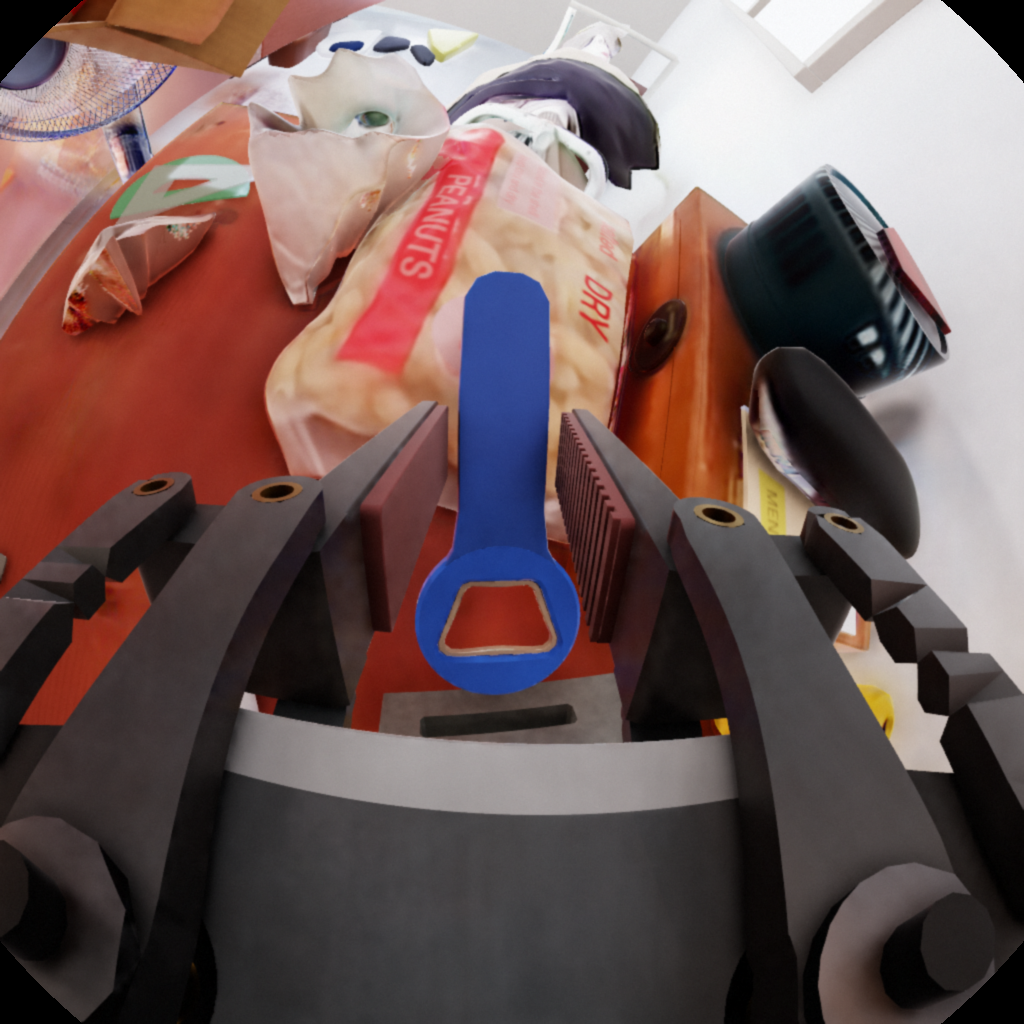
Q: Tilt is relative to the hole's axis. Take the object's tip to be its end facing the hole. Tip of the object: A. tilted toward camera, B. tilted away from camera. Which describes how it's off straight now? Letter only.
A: A

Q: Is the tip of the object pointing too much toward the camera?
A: Yes

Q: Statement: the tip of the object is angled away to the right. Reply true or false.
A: false

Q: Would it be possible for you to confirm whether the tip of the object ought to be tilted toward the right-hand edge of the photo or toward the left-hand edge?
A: It ought to be tilted toward the right-hand edge.

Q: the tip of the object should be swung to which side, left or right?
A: right

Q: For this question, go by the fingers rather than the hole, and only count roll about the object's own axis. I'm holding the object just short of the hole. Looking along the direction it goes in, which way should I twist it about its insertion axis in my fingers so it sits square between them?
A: Clockwise

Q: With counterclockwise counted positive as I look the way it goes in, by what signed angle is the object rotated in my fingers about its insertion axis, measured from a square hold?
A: 8°

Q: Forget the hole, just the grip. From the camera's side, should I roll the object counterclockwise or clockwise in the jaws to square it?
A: clockwise
